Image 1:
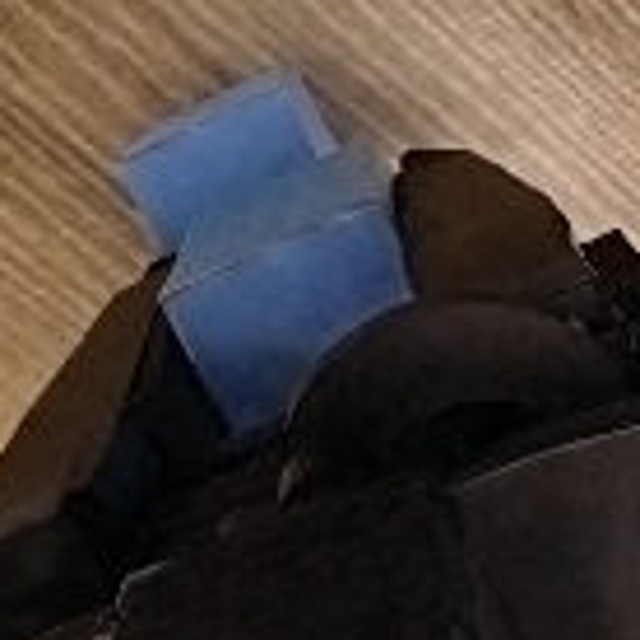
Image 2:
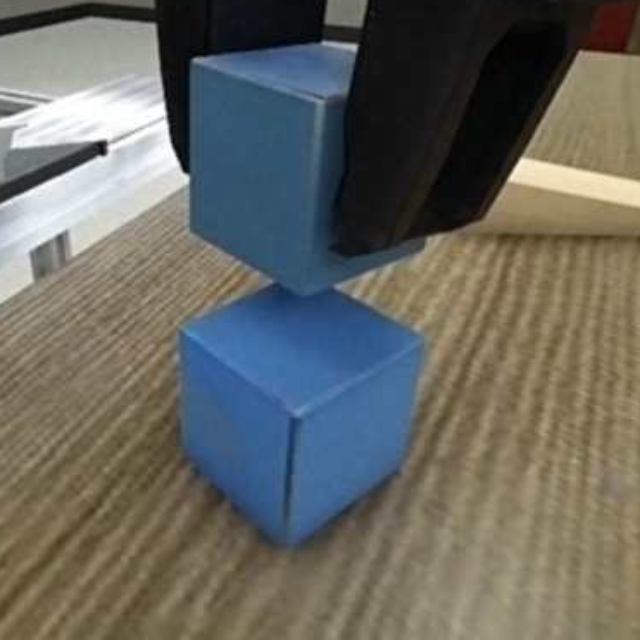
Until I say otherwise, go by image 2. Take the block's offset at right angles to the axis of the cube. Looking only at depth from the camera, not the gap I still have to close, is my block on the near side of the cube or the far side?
It's on the far side.

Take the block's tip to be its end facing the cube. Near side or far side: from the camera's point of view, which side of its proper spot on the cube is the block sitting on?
Far side
